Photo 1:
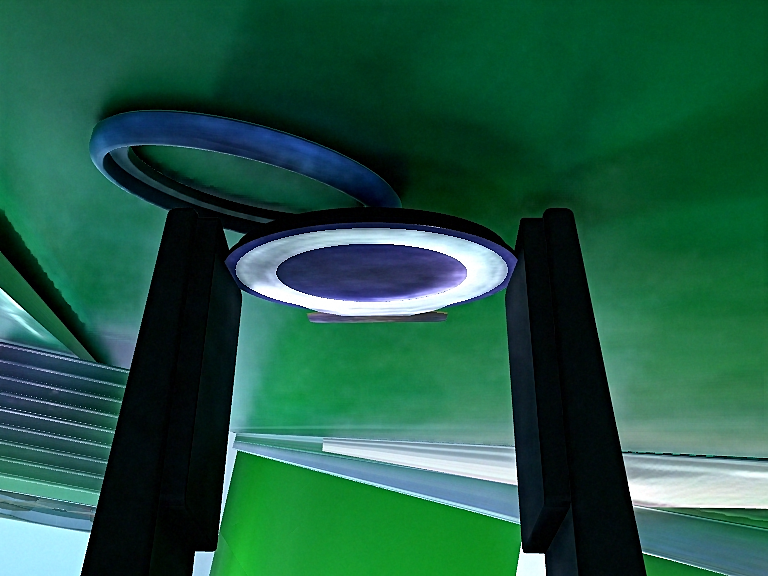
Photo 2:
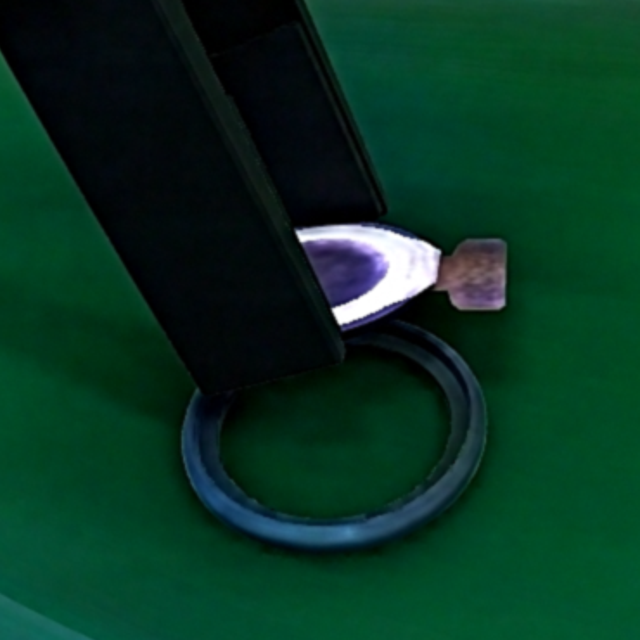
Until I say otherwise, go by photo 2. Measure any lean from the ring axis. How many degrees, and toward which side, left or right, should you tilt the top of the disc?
2.2 degrees, right
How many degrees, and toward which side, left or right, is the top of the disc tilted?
2.2 degrees, left
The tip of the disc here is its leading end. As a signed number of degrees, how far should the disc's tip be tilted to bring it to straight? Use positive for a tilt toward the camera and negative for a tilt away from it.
-12.3°
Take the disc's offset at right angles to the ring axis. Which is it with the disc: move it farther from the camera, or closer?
Move it closer to the camera, 22 mm.
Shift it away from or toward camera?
Toward
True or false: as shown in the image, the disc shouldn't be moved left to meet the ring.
False
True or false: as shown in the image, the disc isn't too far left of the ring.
True
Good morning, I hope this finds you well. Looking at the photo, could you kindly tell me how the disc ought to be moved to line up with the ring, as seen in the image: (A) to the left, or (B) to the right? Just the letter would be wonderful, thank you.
A
